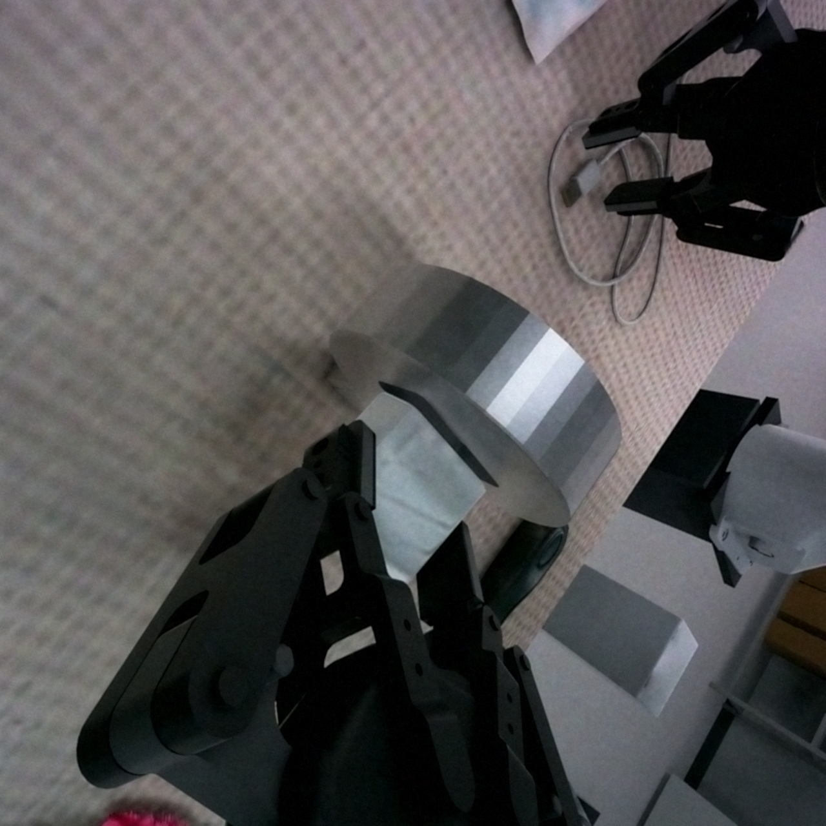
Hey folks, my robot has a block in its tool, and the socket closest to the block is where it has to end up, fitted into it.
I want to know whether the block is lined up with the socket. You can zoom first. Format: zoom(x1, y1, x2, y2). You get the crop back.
zoom(390, 340, 590, 540)
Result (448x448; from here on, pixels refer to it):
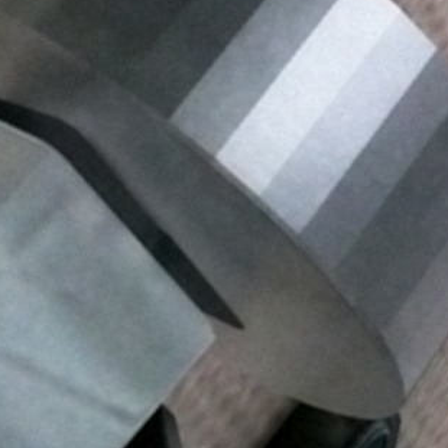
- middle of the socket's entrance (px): (111, 214)
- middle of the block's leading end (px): (104, 224)
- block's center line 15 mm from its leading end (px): (45, 290)
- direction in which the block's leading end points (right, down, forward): [0.66, -0.73, 0.17]
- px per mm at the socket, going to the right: 5.9
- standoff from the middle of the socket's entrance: 2.5 mm
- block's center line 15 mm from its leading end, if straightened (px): (49, 293)
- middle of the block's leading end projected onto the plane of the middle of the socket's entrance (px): (113, 213)
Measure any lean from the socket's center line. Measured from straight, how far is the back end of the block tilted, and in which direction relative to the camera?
3°, away from the camera
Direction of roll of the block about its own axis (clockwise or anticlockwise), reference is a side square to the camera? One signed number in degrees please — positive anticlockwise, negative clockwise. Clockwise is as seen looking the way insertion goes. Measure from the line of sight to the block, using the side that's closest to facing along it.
-35
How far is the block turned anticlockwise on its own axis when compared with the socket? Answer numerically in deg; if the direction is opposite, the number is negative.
4
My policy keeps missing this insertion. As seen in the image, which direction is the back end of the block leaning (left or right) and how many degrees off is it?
Left, 3 degrees
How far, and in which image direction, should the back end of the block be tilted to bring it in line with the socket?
3° to the right
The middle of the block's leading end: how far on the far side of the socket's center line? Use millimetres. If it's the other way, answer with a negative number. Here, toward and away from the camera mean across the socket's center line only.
-1.3
